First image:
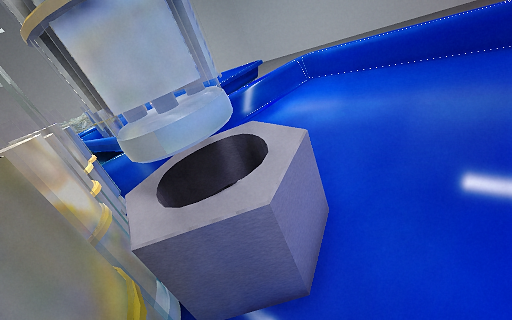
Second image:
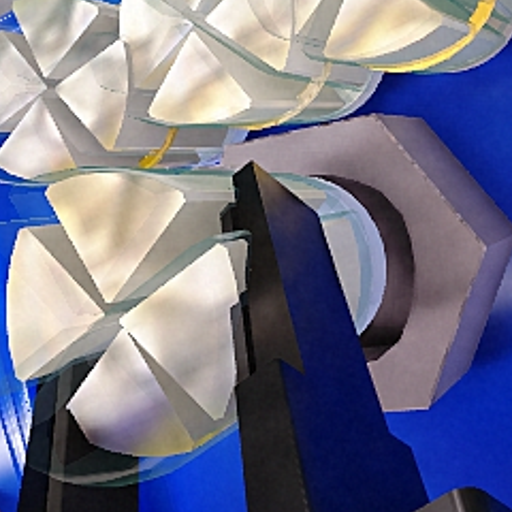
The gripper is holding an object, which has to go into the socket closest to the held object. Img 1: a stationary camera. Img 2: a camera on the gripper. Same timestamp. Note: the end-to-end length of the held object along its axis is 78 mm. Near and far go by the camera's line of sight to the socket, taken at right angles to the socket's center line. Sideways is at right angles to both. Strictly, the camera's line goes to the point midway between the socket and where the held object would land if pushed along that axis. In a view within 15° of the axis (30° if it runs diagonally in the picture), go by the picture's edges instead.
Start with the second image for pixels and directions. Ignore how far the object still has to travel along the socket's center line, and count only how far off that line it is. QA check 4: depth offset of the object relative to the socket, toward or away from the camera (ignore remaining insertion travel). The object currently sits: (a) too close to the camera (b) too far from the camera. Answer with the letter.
a
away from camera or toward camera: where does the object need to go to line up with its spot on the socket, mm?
away from camera, 2.1 mm
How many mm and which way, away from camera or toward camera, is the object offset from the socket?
2.1 mm toward the camera.
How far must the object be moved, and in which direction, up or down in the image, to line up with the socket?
2.4 mm down
